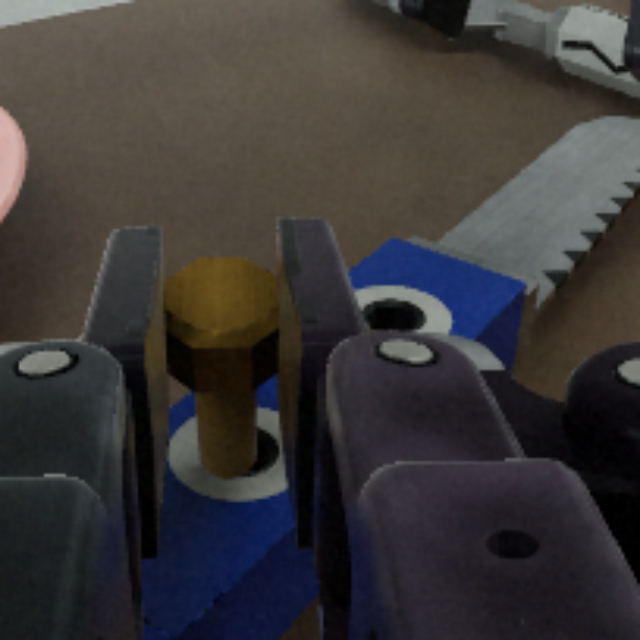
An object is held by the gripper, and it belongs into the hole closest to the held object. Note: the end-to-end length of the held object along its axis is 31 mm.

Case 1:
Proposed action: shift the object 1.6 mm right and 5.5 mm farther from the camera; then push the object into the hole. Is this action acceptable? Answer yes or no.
No. Tilt the object's rear end 8 deg farther from the camera, pivoting on its bottom. Then make that move, and push it straight in.

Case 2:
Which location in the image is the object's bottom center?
(228, 463)

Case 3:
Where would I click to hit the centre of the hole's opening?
(239, 450)

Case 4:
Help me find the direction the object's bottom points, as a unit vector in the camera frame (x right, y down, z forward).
[0.02, 0.76, 0.64]

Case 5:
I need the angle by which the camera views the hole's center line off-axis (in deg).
49 deg

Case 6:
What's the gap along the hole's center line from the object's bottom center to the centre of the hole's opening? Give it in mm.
2.6 mm

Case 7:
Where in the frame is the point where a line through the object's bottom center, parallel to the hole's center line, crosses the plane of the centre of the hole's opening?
(228, 476)
